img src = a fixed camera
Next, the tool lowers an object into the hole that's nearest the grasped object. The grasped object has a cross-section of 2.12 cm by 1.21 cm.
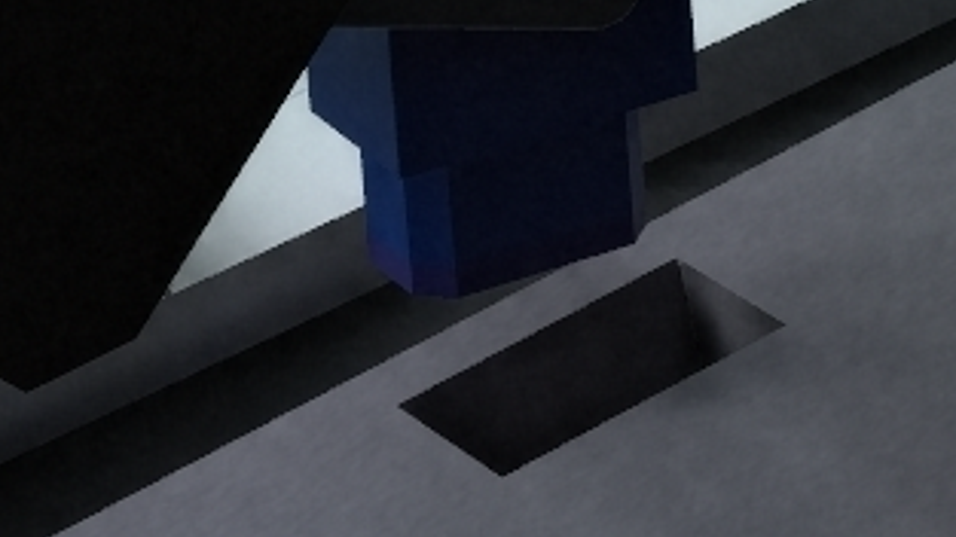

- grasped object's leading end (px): [516, 248]
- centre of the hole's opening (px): [590, 365]
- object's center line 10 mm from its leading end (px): [504, 105]
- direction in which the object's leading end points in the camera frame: [0.05, 0.88, 0.47]
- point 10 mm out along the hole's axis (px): [557, 232]
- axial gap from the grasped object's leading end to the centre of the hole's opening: 8 mm
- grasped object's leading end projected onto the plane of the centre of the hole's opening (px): [544, 359]
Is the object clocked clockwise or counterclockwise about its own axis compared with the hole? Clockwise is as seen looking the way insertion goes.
clockwise
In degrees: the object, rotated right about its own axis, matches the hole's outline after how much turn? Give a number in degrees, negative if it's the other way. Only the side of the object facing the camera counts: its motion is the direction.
3.3
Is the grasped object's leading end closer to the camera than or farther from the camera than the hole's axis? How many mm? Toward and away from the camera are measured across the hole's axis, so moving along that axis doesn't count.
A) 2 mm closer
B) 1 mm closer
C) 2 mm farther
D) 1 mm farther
C
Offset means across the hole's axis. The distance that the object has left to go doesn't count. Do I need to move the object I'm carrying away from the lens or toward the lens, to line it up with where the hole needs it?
I need to move it toward the lens.
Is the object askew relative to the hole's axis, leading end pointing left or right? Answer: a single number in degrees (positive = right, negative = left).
-8.8
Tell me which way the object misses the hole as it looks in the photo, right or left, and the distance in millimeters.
Left, 3 millimeters
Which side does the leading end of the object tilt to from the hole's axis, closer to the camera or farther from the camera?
closer
